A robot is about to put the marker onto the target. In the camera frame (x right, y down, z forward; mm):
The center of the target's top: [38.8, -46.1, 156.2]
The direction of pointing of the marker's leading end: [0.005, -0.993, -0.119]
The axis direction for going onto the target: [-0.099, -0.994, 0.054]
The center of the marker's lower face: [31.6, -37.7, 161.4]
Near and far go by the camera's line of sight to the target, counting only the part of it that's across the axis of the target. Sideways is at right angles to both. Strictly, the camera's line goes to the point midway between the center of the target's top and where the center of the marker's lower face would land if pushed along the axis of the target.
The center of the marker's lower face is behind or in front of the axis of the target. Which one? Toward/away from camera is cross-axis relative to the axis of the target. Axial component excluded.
behind

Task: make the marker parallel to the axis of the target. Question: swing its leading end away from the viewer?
yes

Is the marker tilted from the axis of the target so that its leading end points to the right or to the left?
right

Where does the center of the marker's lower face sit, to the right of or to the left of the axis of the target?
left
